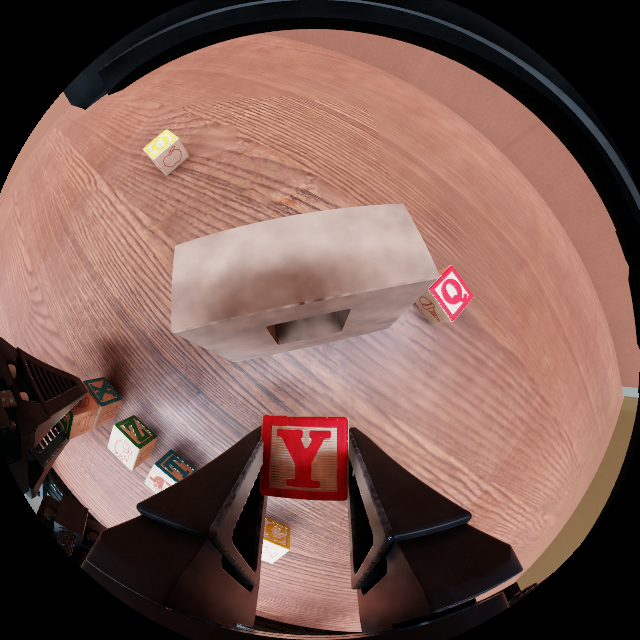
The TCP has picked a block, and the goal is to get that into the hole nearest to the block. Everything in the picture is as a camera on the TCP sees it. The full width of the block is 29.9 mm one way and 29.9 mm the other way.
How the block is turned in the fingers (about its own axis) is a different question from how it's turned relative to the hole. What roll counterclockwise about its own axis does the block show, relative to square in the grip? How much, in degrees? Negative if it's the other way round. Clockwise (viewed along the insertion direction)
7
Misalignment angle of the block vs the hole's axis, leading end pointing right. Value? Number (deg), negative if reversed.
14
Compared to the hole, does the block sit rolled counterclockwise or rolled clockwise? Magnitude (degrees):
6 deg counterclockwise
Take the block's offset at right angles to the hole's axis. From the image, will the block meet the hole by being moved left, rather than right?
No
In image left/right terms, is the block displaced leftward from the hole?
Yes
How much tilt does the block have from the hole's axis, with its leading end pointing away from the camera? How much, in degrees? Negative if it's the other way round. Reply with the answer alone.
8
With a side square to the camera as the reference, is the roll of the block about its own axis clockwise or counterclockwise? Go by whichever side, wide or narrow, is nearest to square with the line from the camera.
counterclockwise
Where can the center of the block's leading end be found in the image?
(309, 417)
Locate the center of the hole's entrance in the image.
(309, 329)
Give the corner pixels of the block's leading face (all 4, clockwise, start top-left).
(261, 413), (348, 415), (347, 418), (282, 417)
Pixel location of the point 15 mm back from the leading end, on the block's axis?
(309, 454)
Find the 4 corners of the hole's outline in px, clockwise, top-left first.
(265, 326), (351, 308), (341, 331), (278, 345)
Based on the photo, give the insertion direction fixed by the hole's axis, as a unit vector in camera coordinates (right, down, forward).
[-0.23, -0.93, 0.30]
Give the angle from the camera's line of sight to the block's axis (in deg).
88
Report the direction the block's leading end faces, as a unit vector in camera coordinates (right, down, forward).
[0.01, -0.90, 0.44]
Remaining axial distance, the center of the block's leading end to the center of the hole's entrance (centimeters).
3.47 cm
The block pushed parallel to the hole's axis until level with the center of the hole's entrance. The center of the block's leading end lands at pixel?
(291, 334)
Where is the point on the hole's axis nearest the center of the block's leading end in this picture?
(329, 413)
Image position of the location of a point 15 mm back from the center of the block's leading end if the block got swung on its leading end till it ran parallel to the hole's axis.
(318, 452)
